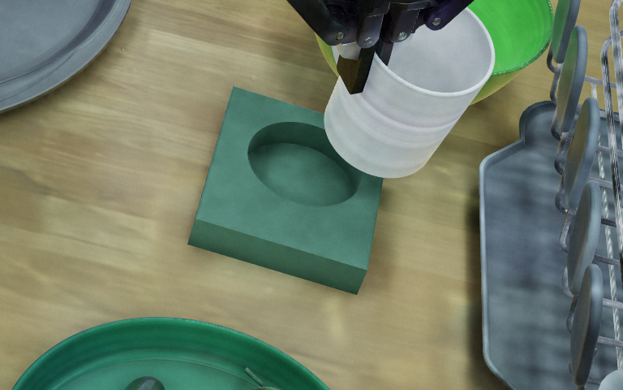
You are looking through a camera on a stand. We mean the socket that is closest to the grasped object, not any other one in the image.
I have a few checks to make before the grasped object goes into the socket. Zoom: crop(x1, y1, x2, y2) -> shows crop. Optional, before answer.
crop(230, 0, 590, 360)
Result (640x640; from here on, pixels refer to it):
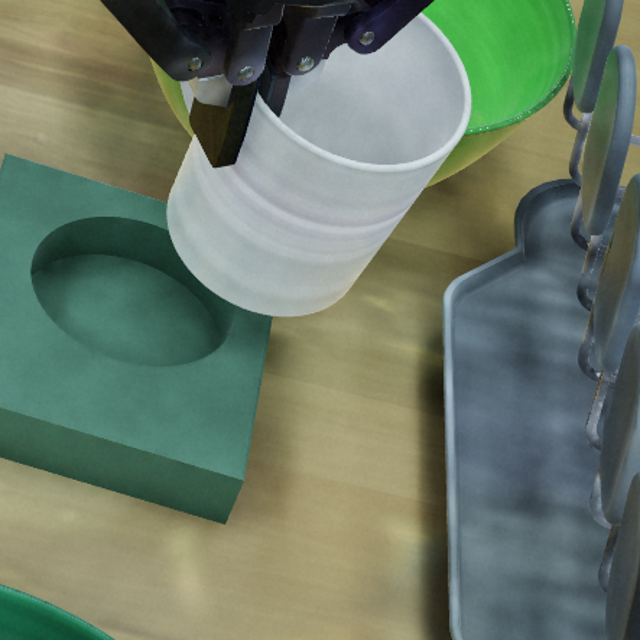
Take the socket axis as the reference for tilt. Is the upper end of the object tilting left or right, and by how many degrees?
Right, 4.7 degrees
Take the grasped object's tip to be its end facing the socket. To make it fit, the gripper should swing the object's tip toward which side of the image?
Right
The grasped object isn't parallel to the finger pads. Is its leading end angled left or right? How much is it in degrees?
5.6° left
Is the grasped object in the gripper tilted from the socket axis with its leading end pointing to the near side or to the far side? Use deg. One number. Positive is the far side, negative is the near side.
8.6
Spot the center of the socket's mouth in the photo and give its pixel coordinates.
(133, 290)
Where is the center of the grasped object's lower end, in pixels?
(262, 235)
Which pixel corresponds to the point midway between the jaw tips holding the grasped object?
(230, 136)
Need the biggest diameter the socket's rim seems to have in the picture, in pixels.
211
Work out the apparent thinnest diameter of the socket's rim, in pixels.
139
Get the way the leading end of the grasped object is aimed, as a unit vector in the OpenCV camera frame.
[-0.30, 0.55, 0.78]
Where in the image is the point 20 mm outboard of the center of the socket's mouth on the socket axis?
(149, 245)
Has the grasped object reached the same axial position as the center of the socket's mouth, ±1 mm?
No
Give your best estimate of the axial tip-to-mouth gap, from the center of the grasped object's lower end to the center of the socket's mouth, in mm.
35.9
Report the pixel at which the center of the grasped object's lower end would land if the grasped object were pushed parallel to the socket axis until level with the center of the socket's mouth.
(230, 314)
